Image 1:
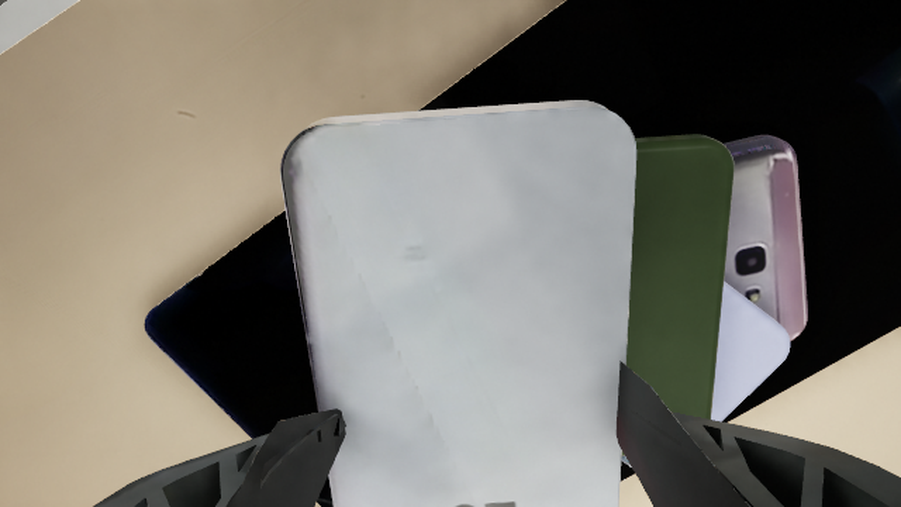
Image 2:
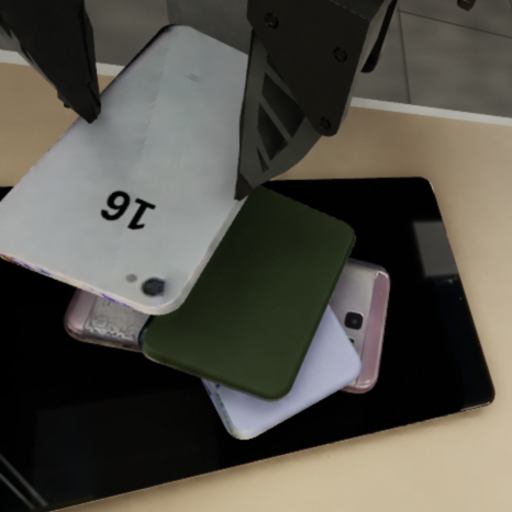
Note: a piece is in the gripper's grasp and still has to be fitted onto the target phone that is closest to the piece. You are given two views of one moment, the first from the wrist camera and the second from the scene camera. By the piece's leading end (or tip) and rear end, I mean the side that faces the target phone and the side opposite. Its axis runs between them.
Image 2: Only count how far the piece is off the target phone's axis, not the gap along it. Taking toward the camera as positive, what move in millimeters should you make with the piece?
29.4 mm
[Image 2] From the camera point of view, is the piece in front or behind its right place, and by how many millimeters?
Behind, 29.4 mm
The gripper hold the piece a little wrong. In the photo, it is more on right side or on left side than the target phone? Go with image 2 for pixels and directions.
Left side
